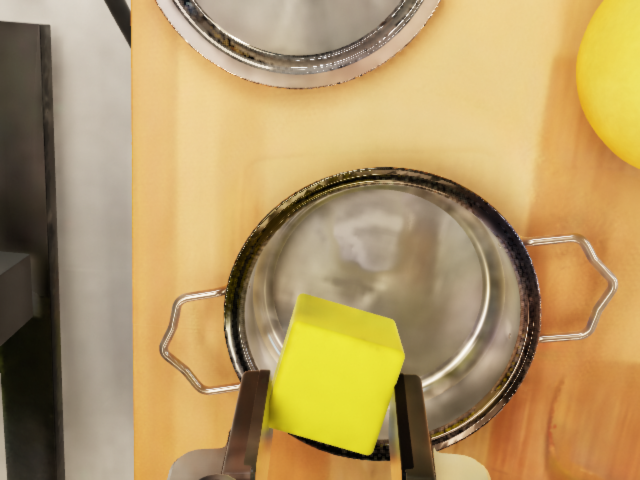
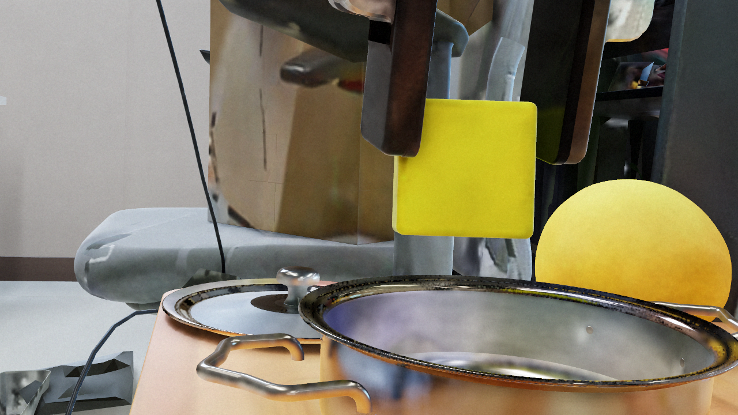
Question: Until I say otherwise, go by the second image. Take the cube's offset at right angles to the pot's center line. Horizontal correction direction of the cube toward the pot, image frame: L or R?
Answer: R
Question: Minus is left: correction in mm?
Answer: 13.5 mm
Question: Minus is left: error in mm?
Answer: -13.5 mm
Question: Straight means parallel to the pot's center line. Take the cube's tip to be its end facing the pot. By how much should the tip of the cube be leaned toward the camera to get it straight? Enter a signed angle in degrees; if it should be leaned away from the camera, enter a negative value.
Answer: -5°
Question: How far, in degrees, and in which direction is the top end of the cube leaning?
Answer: 2° to the left
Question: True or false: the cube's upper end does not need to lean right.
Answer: false
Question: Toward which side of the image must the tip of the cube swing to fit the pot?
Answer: Left
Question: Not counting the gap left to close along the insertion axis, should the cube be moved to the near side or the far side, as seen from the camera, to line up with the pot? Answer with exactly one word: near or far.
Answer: far
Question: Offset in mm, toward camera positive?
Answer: 7.1 mm
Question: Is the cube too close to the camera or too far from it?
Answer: Too close
